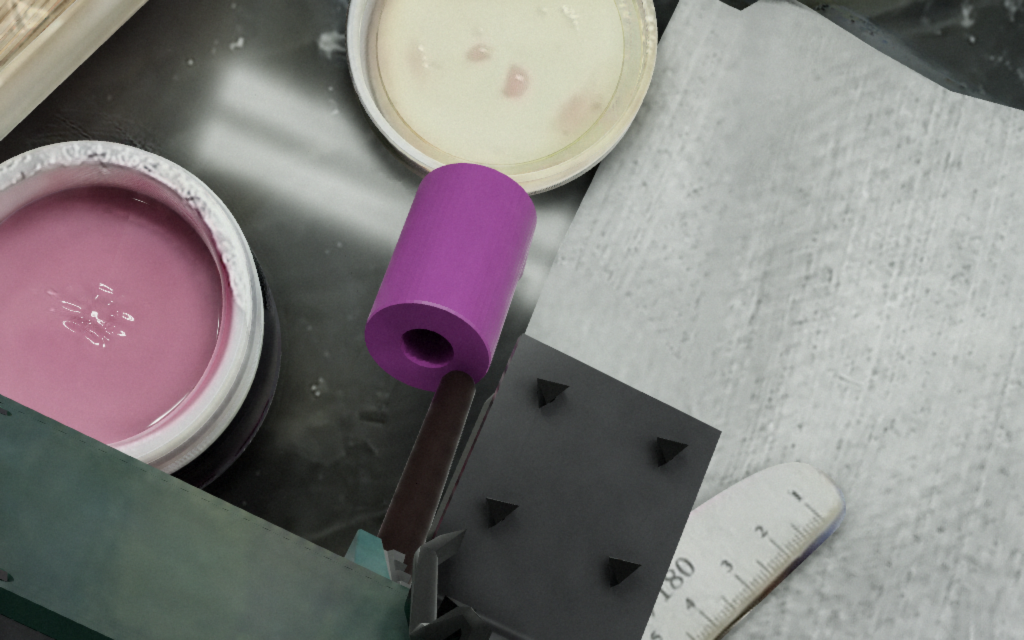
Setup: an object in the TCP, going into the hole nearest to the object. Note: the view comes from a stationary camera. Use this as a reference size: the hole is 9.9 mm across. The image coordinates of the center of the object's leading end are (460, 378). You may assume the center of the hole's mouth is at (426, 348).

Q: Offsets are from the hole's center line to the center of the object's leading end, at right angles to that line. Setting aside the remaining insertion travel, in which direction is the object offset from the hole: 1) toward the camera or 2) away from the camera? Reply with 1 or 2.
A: 2
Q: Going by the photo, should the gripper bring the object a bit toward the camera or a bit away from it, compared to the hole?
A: A bit toward the camera, 3.7 mm.
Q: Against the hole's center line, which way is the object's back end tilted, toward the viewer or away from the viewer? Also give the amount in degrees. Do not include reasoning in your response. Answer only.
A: 0°
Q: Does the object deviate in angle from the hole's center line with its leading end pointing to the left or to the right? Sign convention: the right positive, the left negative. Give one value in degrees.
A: 1
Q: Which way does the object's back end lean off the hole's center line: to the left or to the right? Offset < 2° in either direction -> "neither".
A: neither
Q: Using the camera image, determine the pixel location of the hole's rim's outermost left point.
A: (399, 339)
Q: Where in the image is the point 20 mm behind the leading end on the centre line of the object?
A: (429, 461)
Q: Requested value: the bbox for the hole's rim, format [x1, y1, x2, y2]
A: [399, 328, 454, 368]
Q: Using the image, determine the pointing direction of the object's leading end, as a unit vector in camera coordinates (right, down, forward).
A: [0.25, -0.70, 0.67]
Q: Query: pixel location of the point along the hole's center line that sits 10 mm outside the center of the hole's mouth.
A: (411, 389)
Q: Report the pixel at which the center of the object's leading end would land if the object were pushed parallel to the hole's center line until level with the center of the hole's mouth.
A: (461, 374)
